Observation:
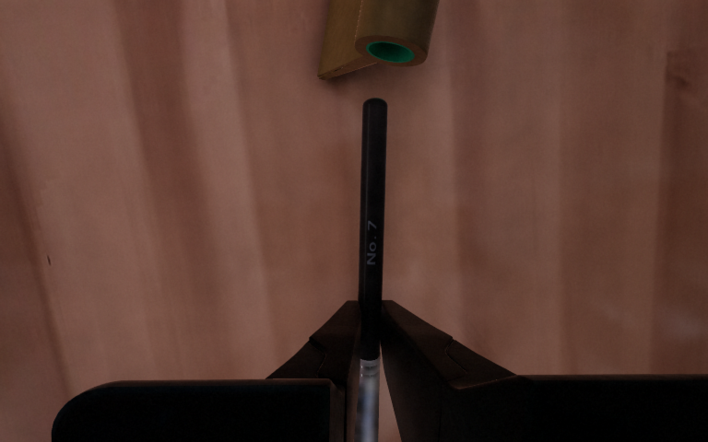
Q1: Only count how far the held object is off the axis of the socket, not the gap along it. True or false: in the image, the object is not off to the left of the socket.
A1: False
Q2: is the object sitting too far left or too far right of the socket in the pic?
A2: too far left
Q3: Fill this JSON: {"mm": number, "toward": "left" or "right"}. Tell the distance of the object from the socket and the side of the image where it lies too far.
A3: {"mm": 1.6, "toward": "left"}
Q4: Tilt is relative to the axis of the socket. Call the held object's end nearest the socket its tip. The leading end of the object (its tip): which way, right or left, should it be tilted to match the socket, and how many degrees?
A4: Right, 10°
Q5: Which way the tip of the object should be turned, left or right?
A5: It should be turned to the right.
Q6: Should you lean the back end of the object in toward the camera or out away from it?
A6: toward
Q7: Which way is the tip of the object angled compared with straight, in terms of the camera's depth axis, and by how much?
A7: Toward the camera, 4°
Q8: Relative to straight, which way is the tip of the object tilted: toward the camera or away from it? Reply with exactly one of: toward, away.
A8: toward
